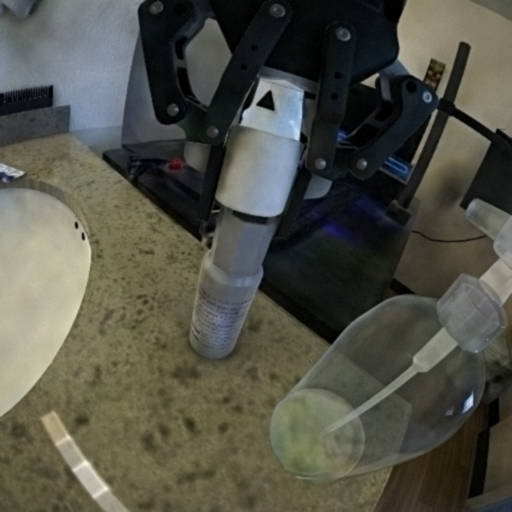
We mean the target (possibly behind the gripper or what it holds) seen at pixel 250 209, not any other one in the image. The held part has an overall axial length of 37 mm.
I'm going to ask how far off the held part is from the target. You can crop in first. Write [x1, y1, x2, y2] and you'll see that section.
[180, 100, 320, 240]
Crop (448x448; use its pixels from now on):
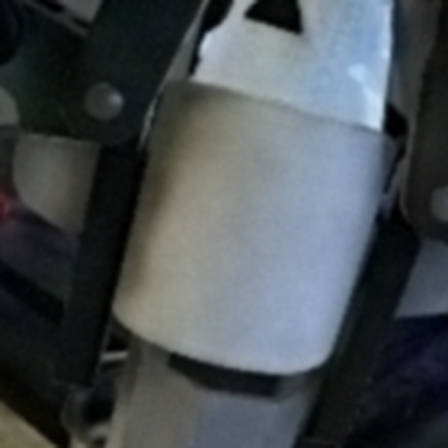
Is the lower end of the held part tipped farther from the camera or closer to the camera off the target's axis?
Closer
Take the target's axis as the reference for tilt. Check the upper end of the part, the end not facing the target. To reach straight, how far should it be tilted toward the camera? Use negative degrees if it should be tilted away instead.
7°
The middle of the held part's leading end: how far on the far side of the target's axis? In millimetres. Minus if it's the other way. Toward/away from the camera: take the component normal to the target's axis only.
+0.3
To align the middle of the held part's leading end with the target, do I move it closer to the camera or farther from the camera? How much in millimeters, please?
0.3 mm closer
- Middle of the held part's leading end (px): (217, 330)
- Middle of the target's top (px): (225, 350)
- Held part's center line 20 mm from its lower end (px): (250, 208)
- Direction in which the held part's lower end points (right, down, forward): [-0.26, 0.84, 0.48]
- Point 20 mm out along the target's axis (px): (260, 235)
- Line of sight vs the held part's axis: 72°
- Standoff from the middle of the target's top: 2.8 mm
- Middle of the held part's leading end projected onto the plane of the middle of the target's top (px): (212, 346)
